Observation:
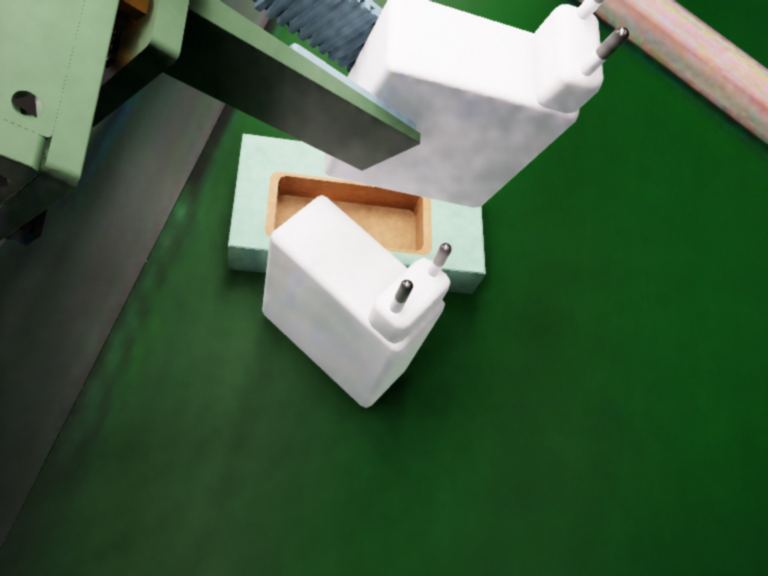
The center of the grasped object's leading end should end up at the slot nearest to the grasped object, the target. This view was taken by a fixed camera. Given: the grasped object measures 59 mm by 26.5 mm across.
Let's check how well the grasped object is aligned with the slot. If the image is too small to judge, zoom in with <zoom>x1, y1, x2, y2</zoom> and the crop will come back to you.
<zoom>160, 0, 630, 470</zoom>
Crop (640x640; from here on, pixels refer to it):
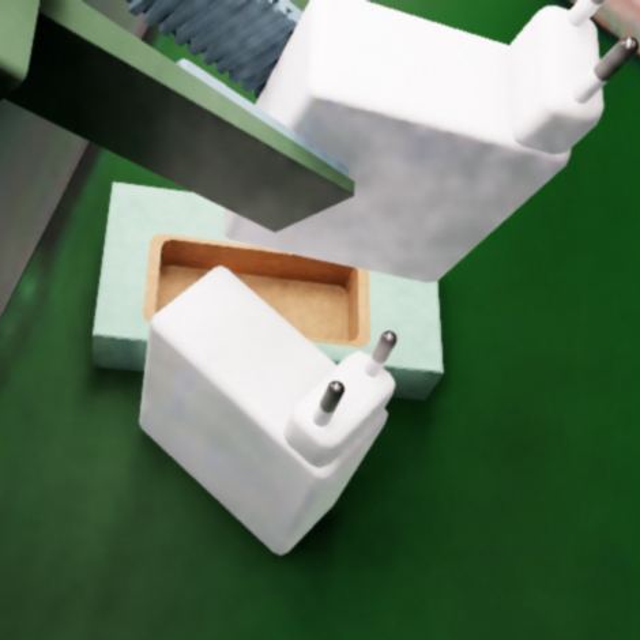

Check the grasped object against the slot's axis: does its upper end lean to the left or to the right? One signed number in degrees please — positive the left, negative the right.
-11

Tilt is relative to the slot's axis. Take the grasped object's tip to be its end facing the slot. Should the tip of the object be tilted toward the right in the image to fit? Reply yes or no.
yes

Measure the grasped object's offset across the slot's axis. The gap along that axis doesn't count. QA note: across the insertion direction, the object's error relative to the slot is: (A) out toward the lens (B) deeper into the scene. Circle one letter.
A

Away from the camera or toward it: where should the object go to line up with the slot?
Away from it

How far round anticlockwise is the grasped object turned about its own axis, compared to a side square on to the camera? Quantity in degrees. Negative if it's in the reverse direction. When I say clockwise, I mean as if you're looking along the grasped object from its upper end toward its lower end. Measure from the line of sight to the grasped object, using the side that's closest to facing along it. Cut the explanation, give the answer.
31

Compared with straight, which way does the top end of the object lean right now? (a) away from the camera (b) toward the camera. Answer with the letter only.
b

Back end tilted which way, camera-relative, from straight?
Toward the camera.
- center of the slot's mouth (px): [260, 290]
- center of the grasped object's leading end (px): [332, 222]
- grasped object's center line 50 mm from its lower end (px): [420, 110]
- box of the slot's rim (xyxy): [154, 238, 359, 342]
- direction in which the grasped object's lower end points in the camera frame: [-0.35, 0.32, 0.88]
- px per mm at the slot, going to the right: 3.3
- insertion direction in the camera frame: [-0.19, 0.45, 0.87]

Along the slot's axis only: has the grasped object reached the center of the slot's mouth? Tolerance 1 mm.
no
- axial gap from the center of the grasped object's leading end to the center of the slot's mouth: 49.7 mm
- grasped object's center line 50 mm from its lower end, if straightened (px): [383, 81]
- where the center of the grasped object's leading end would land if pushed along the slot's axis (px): [296, 321]
